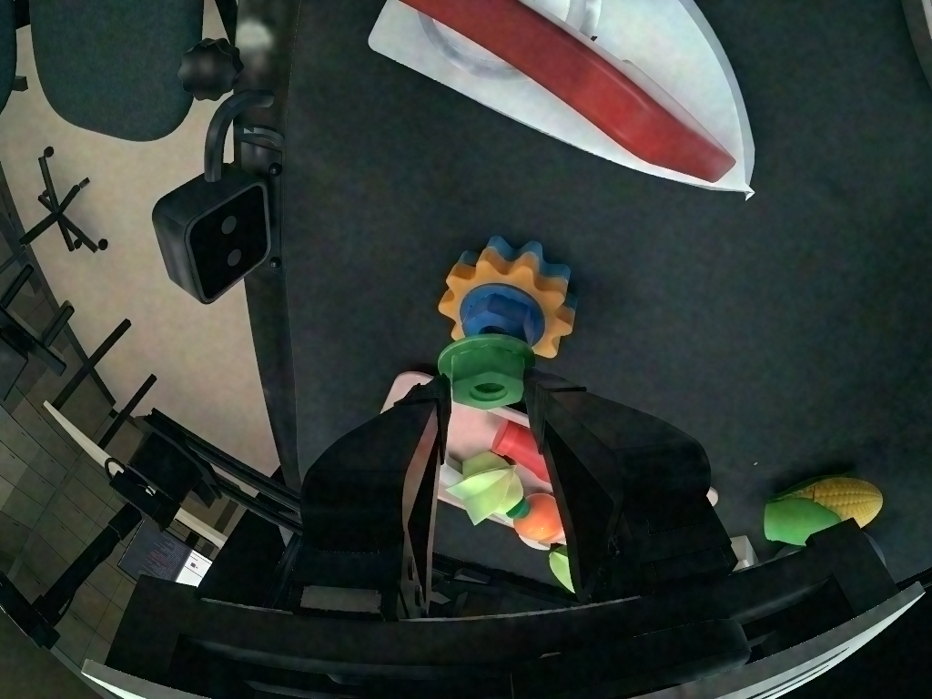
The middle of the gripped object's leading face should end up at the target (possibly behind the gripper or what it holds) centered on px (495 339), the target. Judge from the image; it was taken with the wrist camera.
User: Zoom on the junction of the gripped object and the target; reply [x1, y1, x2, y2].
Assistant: [410, 280, 550, 420]
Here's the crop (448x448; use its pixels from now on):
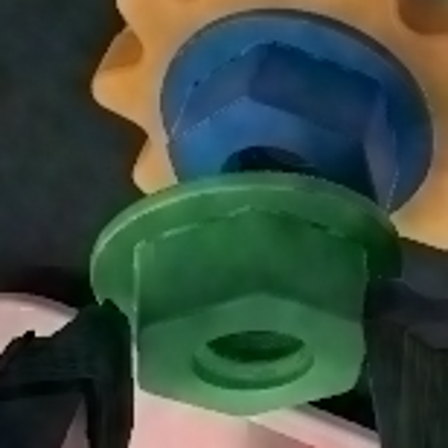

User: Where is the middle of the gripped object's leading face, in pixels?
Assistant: (246,262)

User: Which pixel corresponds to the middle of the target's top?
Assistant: (273,189)

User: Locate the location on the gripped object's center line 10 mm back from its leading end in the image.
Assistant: (251,341)

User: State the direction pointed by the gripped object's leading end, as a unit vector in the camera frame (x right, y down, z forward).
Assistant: [-0.02, -0.82, 0.56]

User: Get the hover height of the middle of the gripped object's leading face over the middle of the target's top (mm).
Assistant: 12.1 mm

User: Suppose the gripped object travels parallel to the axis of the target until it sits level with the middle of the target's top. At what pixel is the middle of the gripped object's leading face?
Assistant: (273,187)

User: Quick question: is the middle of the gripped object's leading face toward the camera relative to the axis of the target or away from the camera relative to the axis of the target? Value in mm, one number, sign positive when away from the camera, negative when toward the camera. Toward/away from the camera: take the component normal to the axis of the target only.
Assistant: -0.4

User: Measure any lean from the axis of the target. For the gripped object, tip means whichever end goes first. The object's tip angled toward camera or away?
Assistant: toward

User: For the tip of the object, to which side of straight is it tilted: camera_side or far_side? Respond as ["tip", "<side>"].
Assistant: ["tip", "camera_side"]

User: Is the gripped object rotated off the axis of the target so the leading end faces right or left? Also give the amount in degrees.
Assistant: left, 20°

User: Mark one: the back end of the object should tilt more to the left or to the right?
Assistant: left
